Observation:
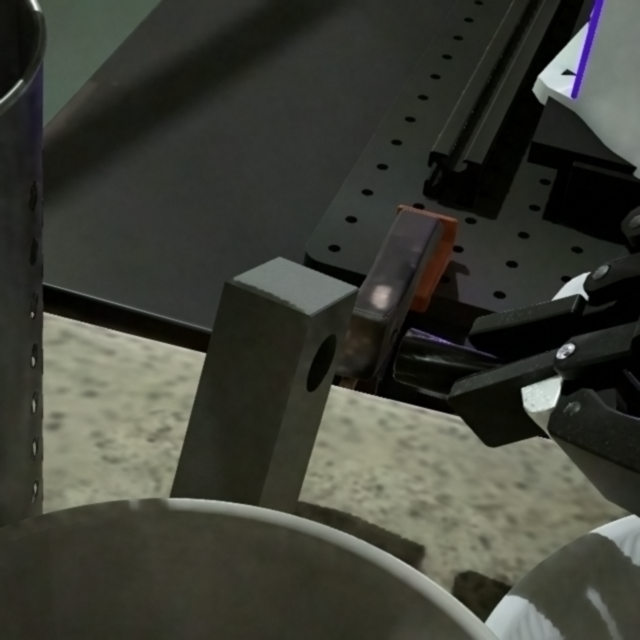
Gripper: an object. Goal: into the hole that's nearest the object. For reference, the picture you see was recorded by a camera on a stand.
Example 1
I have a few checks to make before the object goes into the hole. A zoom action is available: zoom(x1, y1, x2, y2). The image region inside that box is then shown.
zoom(280, 210, 560, 490)
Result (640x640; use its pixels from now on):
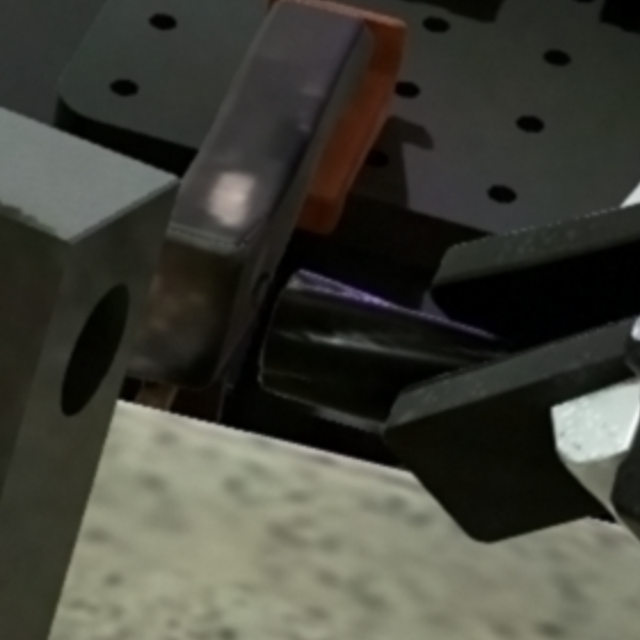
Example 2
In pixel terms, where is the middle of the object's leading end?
(275, 327)
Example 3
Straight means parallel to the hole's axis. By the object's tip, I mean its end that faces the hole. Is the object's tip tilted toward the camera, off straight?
Yes.
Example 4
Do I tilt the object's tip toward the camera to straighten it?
No.
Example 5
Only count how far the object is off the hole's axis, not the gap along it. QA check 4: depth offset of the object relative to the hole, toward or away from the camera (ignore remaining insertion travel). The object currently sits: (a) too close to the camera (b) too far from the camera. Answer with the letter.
b
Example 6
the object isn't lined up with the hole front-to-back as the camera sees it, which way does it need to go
forward, toward the camera
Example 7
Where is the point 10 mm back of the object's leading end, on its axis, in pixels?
(352, 352)
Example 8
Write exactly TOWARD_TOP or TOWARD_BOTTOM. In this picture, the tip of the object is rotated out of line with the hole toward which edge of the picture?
TOWARD_BOTTOM
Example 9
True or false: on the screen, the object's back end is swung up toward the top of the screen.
True
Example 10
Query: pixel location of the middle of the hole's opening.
(95, 350)
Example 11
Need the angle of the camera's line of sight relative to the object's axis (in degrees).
80
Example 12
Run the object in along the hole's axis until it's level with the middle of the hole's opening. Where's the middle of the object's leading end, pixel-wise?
(136, 271)
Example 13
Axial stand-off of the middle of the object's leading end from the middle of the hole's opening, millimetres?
19.2 mm
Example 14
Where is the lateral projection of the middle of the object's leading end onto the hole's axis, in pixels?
(235, 407)
